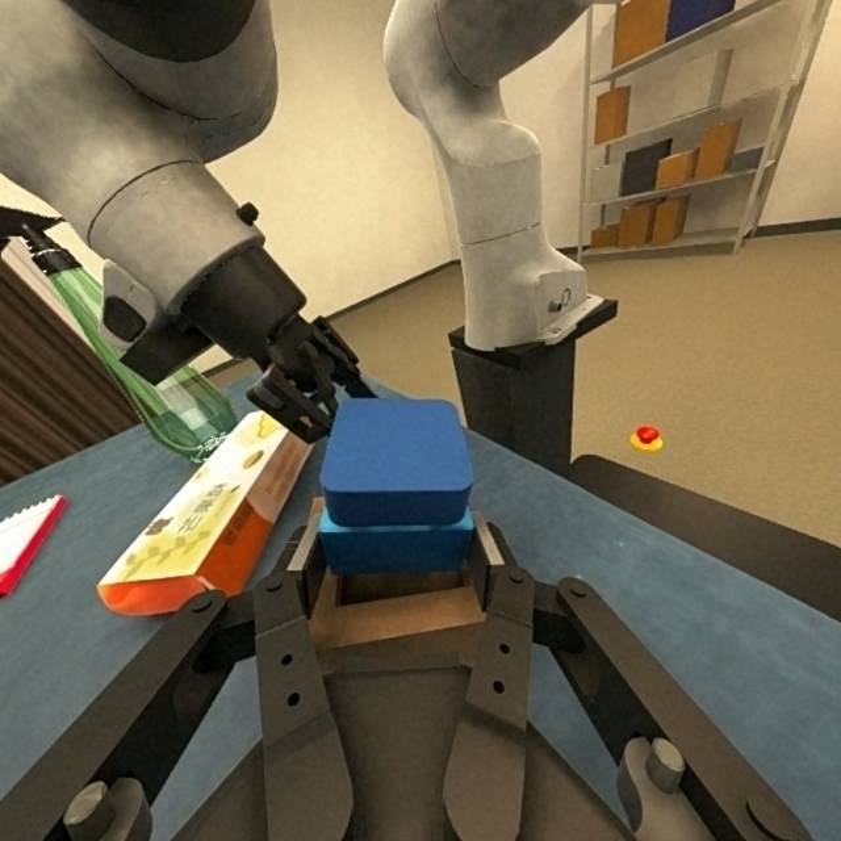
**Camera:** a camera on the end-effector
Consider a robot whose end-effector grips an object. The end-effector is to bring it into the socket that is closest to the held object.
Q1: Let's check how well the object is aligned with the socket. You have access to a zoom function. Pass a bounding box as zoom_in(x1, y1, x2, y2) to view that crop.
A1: zoom_in(270, 350, 580, 660)
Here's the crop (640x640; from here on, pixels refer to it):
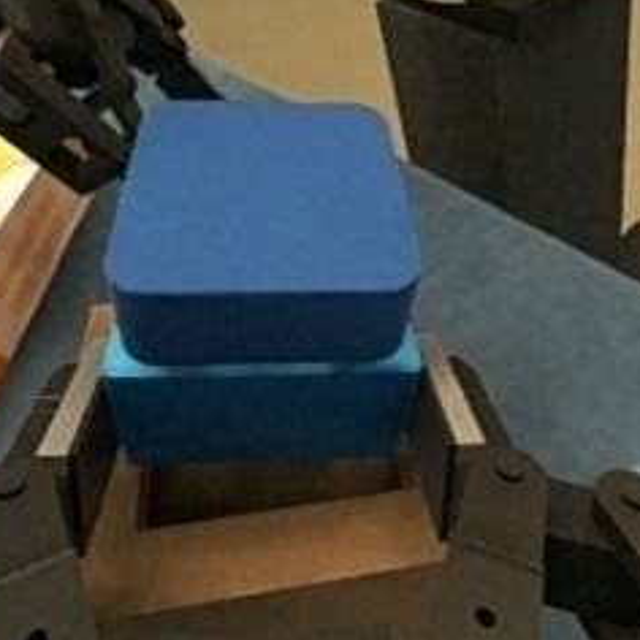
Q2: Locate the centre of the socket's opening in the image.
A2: (270, 398)
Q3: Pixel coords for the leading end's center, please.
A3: (265, 341)
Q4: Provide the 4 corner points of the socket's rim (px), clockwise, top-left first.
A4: (153, 333), (358, 312), (428, 486), (134, 532)
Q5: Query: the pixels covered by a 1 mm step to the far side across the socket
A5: 2.8
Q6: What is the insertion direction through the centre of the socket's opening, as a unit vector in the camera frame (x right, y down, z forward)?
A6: [-0.01, 0.93, 0.36]
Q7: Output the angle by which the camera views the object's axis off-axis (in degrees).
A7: 33.6°
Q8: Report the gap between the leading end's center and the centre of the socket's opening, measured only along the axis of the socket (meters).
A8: 0.0135 m
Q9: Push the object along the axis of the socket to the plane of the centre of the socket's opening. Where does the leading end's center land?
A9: (266, 381)
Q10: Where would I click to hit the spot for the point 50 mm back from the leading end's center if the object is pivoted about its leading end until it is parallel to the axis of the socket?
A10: (261, 174)
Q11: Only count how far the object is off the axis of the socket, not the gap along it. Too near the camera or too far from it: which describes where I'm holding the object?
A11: Too far from it.
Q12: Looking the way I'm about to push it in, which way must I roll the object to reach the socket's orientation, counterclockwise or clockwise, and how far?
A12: Counterclockwise, 6.4°.
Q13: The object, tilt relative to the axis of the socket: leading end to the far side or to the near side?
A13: Far side
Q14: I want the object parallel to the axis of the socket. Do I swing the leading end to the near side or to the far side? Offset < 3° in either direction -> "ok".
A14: Near side
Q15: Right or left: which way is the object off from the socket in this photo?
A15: It's off to the left.
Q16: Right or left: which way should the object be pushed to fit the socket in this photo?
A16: It should be pushed to the right.
